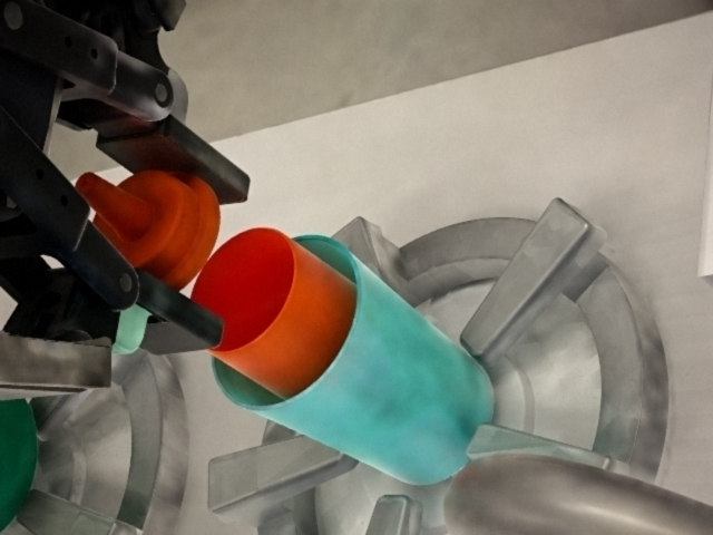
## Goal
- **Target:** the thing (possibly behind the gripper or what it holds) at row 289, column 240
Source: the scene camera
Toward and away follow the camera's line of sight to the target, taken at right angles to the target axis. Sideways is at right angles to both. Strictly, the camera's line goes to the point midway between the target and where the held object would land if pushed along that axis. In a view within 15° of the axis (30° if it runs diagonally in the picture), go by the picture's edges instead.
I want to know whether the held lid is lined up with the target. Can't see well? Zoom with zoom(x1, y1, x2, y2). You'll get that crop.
zoom(30, 80, 360, 410)
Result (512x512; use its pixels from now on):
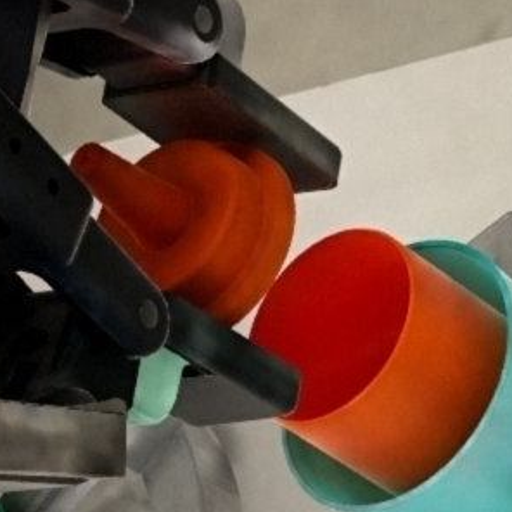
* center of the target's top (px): (326, 324)
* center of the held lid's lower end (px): (203, 249)
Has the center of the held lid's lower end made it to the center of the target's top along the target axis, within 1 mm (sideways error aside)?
no
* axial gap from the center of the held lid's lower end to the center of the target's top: 27.2 mm
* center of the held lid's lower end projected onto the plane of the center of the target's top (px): (314, 319)
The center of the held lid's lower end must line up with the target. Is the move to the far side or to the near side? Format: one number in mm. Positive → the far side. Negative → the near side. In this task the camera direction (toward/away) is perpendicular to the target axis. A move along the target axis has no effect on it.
-3.1
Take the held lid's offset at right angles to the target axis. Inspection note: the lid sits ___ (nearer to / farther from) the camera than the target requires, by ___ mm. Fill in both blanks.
Farther from, 3.1 mm
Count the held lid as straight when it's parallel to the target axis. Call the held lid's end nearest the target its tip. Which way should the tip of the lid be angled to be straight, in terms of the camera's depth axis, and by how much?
Toward the camera, 3°
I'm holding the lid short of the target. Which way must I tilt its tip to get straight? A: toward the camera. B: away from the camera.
A
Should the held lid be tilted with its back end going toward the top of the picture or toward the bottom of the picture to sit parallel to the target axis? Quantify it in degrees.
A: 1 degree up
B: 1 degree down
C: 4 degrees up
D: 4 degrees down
D
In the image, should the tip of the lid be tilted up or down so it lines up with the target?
up
